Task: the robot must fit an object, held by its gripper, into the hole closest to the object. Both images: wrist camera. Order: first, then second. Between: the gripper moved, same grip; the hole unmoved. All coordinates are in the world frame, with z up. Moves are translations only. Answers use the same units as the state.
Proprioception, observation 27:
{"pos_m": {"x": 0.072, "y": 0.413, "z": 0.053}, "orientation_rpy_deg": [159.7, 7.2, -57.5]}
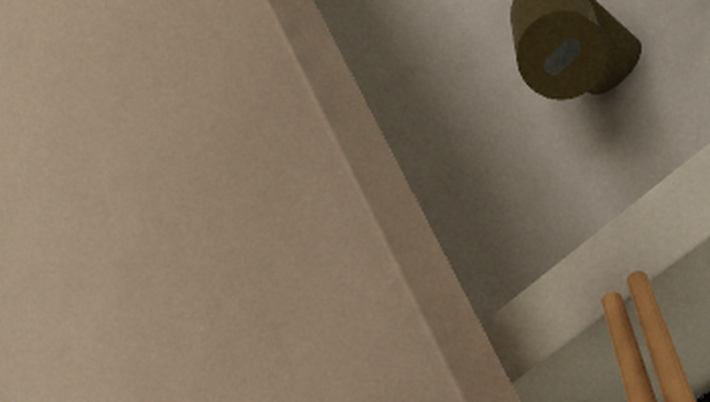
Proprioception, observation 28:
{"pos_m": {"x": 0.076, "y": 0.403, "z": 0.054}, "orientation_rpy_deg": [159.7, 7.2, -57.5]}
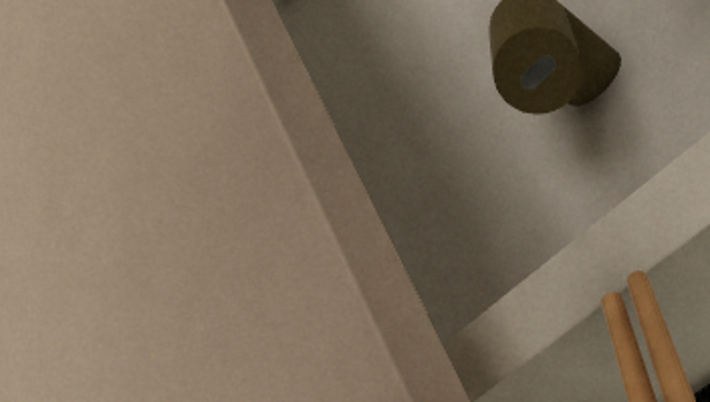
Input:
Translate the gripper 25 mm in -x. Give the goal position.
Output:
{"x": 0.051, "y": 0.403, "z": 0.054}

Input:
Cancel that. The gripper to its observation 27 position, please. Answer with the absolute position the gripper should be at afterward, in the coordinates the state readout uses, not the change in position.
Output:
{"x": 0.072, "y": 0.413, "z": 0.053}
